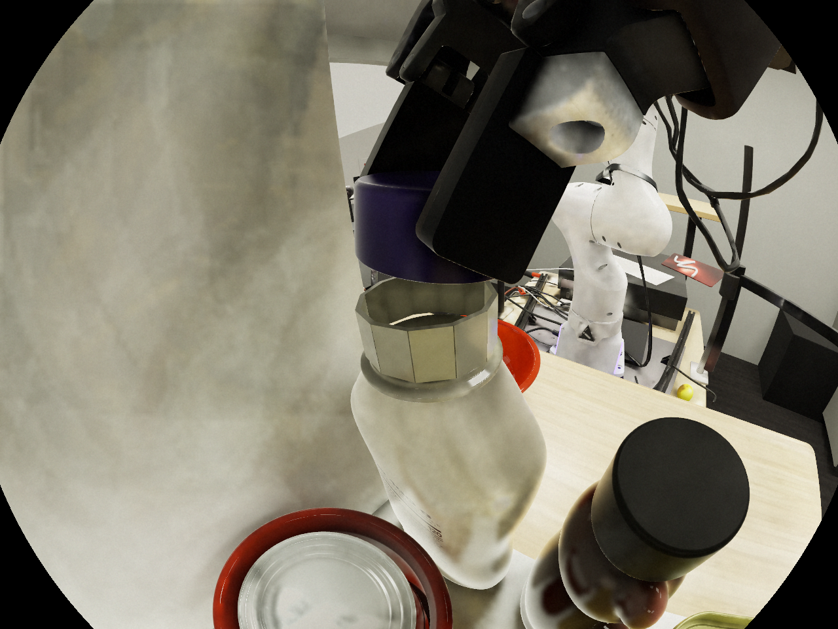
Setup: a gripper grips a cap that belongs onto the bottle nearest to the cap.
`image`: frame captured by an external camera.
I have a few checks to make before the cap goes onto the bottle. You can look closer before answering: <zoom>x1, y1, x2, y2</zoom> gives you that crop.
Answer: <zoom>250, 110, 580, 440</zoom>
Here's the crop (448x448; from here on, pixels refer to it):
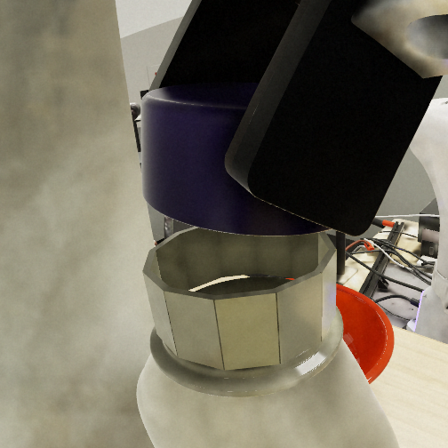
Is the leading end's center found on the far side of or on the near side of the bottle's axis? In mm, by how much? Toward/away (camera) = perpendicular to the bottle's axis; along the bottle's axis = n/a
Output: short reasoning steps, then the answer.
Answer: Leading end at (256, 188), bottle at (238, 249)
Gap along the axis ≈ 10.6 mm
Pushed straight on, it lands at (260, 240)
Its miss has a component of 6.3 px to the far side
Scale that way ≈ 2.09 px/mm
Offset = 6.3 / 2.09 = 3.0 mm
Answer: far side, 3.0 mm
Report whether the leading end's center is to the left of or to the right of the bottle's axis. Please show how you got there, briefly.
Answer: Leading end at (256, 188), bottle at (238, 249)
Gap along the axis ≈ 10.6 mm
Pushed straight on, it lands at (260, 240)
Its miss has a component of 23.4 px right
Scale that way ≈ 5.24 px/mm
Offset = 23.4 / 5.24 = 4.5 mm
Answer: right
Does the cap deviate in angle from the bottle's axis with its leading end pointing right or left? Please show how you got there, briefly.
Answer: Leading end at (256, 188)
10 mm back along its center line: (258, 135)
If it were straight, that would be at (250, 134)
The difference has a component of 7.6 px right
At about 5.65 px/mm, that's 7.6 / 5.65 = 1.3 mm
Its top leans asin(1.3 / 10) = 7° that way, so its leading end points left
Answer: left
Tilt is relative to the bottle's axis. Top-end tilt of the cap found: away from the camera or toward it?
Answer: The top end is tilted 4° toward the camera.
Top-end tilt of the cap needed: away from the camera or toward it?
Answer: The top end needs tilting 4° away from the camera.
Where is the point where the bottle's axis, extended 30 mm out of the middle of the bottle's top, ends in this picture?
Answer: (219, 86)
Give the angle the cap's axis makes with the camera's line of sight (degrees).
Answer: 70°
